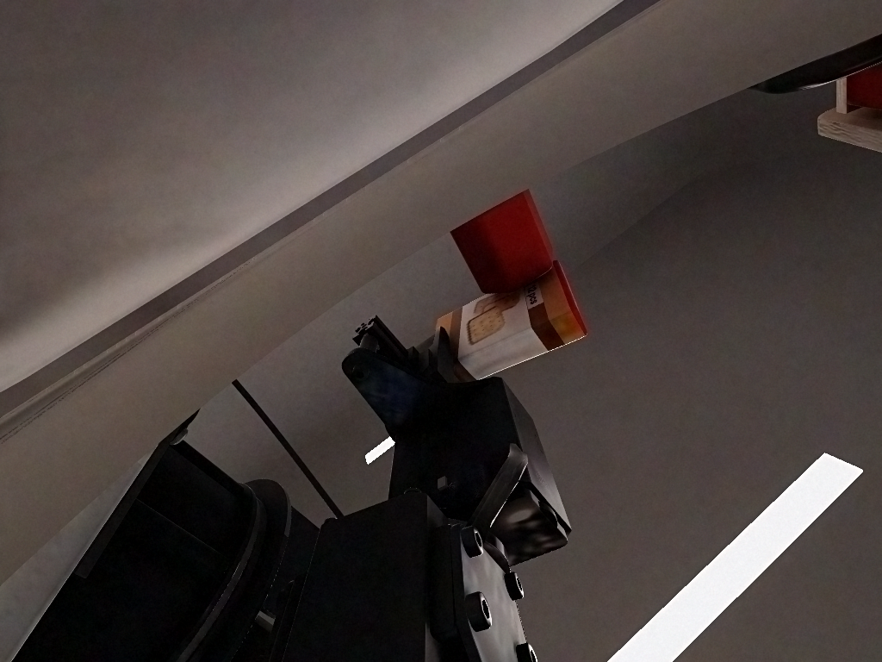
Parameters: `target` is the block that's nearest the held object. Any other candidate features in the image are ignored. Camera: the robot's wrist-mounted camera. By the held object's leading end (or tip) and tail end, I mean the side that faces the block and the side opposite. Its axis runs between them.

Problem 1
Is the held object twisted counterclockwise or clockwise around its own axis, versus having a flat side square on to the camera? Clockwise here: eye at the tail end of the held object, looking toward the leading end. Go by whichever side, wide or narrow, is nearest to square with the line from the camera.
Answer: counterclockwise
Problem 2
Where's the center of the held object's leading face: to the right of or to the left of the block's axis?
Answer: left
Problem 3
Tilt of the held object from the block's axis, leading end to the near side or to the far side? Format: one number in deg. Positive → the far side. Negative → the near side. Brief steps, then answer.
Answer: Leading end at (491, 314)
10 mm back along its center line: (501, 328)
If it were straight, that would be at (500, 329)
The difference has a component of 0.2 px to the far side
At about 0.98 px/mm, that's 0.2 / 0.98 = 0.2 mm
Its tail end leans asin(0.2 / 10) = 1° that way, so its leading end points to the near side
Answer: -1
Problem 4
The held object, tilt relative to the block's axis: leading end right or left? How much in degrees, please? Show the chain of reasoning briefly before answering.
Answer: Leading end at (491, 314)
10 mm back along its center line: (501, 328)
If it were straight, that would be at (500, 329)
The difference has a component of 1.8 px right
At about 1.99 px/mm, that's 1.8 / 1.99 = 0.9 mm
Its tail end leans asin(0.9 / 10) = 5° that way, so its leading end points left
Answer: 5 degrees left
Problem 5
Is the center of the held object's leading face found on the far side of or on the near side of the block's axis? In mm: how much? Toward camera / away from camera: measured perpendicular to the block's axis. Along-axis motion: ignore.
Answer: 20.2 mm to the near side
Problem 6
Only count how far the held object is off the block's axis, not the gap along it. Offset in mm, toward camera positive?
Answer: 20.2 mm
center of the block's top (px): (517, 271)
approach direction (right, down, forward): [-0.48, -0.77, -0.42]
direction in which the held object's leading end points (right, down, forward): [-0.56, -0.71, -0.42]
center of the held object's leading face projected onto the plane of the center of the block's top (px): (487, 305)
